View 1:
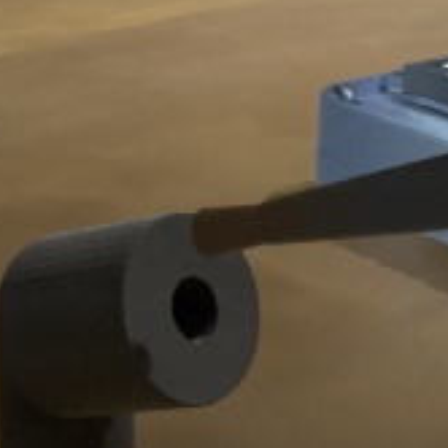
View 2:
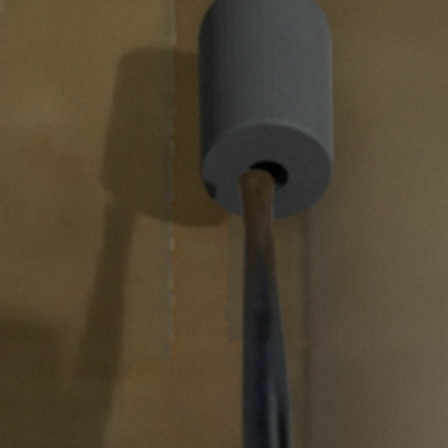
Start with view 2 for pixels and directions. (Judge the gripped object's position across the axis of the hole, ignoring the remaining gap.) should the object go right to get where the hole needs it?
yes

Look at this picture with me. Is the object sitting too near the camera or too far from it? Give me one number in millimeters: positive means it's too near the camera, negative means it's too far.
+8 mm

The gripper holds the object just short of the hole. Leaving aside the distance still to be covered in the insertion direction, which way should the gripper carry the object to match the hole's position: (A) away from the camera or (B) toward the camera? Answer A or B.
A

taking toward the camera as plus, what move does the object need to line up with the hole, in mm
-8 mm
